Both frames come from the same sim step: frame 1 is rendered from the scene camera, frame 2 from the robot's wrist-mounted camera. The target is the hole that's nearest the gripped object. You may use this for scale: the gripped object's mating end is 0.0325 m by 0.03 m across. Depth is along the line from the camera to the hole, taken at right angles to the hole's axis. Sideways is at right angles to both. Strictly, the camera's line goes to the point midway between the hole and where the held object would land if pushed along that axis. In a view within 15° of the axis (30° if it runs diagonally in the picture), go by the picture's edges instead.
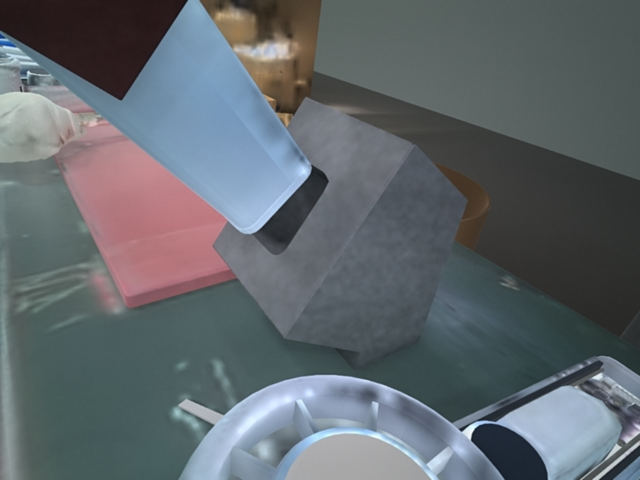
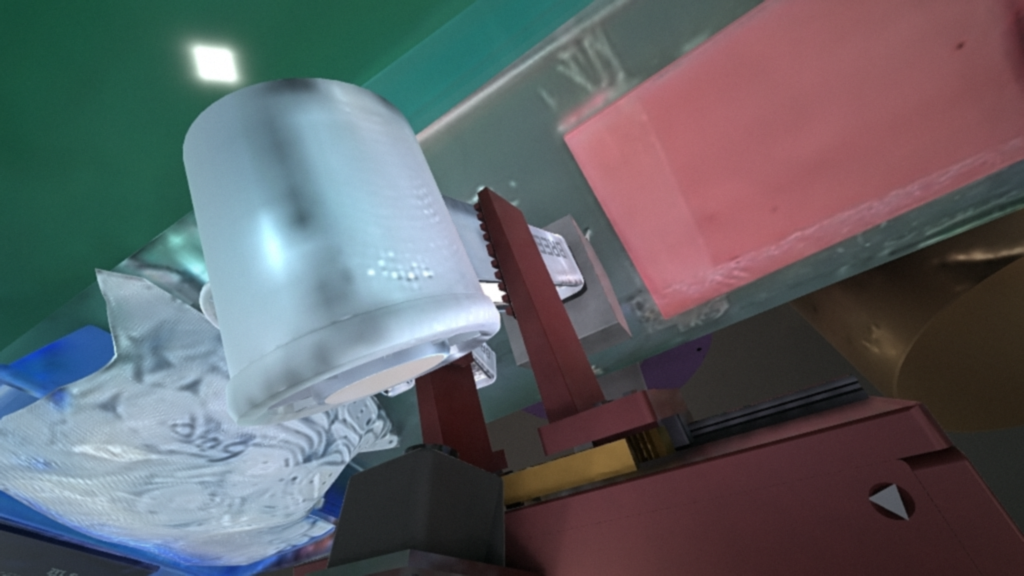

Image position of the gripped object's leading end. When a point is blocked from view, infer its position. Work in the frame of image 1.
(259, 182)
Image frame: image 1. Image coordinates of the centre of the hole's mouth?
(282, 201)
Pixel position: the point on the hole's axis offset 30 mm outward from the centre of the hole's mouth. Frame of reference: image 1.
(214, 164)
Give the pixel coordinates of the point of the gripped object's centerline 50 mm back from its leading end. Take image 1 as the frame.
(154, 70)
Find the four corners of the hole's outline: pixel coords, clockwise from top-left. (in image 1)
(285, 147), (332, 177), (278, 261), (239, 220)
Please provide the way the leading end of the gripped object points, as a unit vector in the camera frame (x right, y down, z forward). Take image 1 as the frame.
[0.37, 0.42, 0.83]
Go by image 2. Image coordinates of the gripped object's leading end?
(549, 271)
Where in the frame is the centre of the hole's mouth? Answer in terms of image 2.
(553, 277)
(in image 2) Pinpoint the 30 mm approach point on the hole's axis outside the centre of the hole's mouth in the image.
(532, 258)
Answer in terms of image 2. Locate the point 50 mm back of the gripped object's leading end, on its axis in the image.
(501, 265)
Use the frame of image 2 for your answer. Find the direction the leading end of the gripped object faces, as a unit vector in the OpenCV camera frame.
[0.48, 0.01, 0.88]
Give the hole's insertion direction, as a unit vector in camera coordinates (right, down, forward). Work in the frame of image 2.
[0.43, 0.30, 0.85]
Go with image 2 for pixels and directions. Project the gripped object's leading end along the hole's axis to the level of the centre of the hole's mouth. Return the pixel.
(556, 278)
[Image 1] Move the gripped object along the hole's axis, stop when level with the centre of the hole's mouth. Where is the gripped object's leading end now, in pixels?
(282, 195)
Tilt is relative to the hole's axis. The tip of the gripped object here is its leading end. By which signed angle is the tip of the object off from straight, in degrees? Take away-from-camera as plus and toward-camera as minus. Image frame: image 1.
+11°
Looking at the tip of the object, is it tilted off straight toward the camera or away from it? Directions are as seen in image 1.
Away
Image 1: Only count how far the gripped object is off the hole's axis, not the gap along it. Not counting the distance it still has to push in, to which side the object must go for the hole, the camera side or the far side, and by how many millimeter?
To the camera side, 2 mm.
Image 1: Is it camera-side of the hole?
No.
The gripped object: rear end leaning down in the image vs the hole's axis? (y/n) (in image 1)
no
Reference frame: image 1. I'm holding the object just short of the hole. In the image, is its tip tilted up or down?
Down
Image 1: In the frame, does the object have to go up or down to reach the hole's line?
It has to go down in the frame.
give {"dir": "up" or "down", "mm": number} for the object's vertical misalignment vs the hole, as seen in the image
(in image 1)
{"dir": "up", "mm": 2}
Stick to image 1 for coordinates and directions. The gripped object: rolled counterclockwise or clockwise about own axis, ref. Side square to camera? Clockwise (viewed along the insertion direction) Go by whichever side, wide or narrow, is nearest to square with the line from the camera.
counterclockwise
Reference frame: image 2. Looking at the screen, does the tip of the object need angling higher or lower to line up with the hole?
Lower
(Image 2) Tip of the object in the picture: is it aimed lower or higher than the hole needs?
higher
